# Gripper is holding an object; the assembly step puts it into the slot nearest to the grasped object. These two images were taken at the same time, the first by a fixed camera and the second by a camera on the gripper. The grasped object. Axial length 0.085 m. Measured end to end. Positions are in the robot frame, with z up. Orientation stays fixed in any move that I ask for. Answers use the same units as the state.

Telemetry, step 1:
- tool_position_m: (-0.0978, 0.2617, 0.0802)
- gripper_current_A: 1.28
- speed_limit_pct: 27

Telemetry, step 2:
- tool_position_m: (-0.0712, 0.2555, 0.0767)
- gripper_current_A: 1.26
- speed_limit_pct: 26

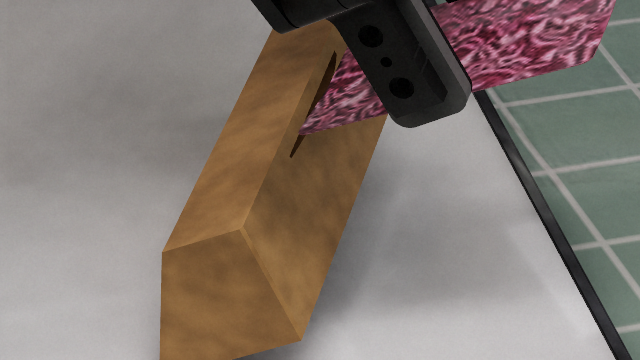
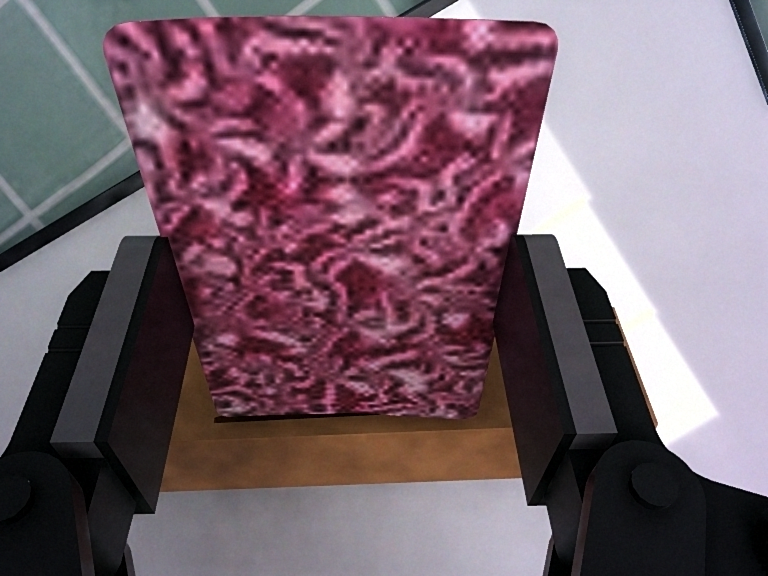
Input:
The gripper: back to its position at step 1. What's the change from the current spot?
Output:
(-0.0266, 0.0062, 0.0035)
